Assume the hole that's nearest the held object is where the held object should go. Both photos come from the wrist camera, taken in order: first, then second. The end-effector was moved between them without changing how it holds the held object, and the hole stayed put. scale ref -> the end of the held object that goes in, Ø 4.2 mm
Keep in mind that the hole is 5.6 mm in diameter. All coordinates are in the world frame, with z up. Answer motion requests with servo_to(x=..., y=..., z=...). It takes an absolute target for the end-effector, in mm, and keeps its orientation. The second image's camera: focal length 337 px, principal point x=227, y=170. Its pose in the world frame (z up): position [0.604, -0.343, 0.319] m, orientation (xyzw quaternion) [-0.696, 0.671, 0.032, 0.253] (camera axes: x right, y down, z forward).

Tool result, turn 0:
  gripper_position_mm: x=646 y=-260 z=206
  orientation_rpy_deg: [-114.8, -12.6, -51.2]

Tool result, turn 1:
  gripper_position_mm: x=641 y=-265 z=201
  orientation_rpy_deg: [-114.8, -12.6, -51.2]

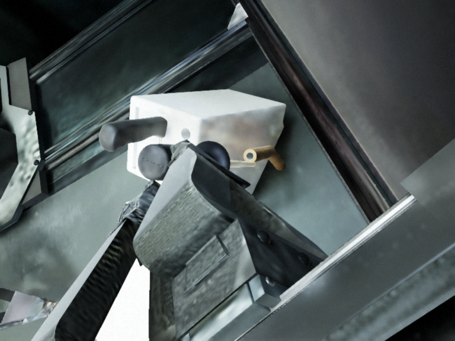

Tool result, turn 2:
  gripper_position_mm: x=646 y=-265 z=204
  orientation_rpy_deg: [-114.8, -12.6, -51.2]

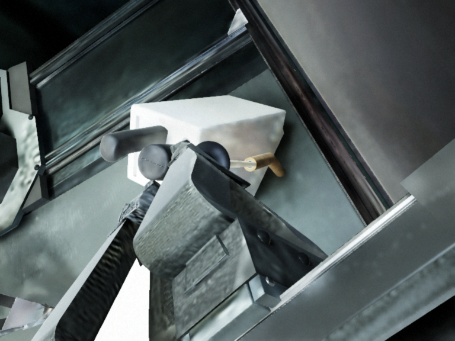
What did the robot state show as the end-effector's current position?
x=646 y=-265 z=204
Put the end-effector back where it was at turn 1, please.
servo_to(x=641, y=-265, z=201)
